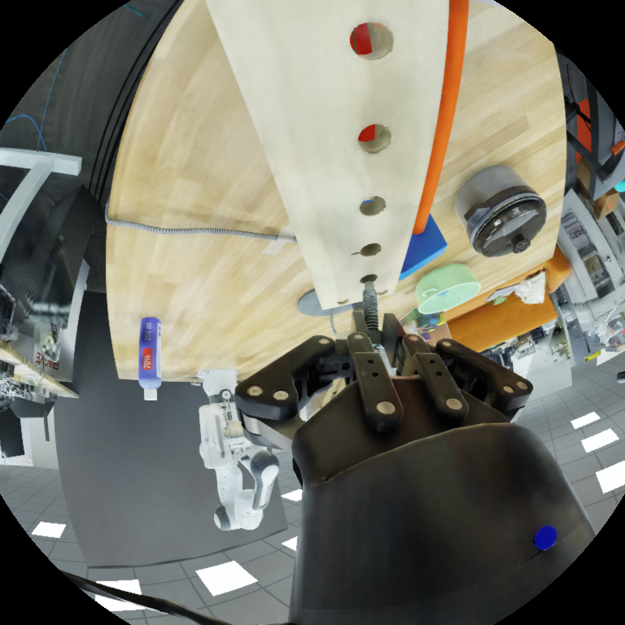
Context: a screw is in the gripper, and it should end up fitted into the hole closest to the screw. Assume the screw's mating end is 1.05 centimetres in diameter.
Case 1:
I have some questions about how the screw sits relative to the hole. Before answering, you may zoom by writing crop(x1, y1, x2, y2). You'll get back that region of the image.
crop(340, 230, 440, 330)
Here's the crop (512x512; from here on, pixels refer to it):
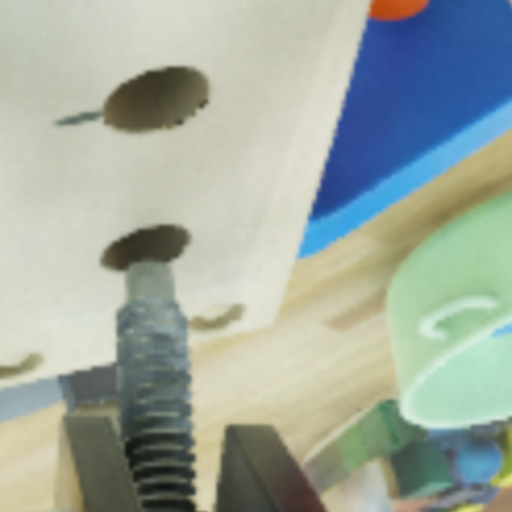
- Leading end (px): (149, 271)
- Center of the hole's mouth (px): (146, 249)
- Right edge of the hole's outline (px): (189, 236)
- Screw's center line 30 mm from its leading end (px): (157, 454)
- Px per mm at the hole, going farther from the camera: 2.9
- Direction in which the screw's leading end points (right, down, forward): [0.06, -0.91, 0.40]
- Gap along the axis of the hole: 4 mm
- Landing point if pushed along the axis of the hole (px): (142, 250)
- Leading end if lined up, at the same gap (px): (152, 270)
